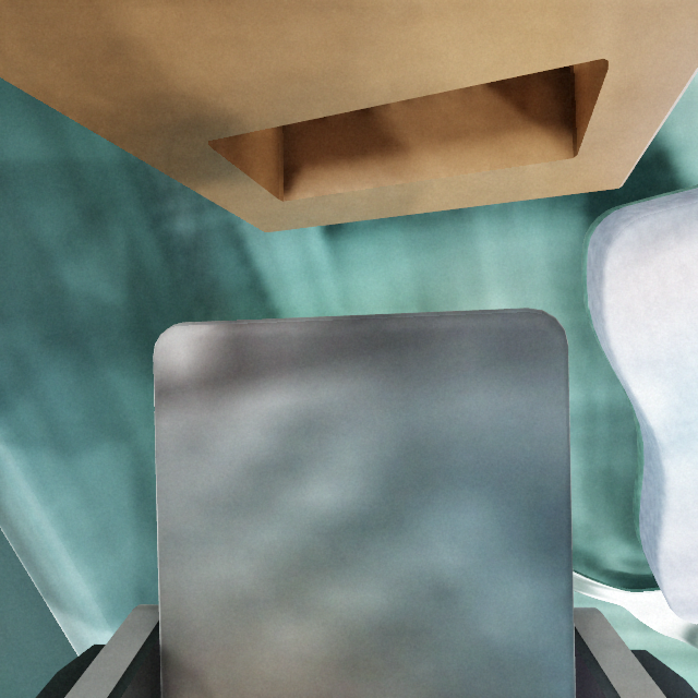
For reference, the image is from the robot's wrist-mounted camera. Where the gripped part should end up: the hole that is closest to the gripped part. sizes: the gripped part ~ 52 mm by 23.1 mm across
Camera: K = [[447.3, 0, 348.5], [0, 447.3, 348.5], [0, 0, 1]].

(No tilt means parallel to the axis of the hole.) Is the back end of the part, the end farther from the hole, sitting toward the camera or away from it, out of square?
Away from it
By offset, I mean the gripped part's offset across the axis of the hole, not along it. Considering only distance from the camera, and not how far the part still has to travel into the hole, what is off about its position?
It is too close to the camera
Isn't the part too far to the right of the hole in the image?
No
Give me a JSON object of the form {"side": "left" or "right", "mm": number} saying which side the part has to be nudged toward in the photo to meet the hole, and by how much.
{"side": "right", "mm": 6.8}
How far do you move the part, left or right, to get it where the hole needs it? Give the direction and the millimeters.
6.8 mm right
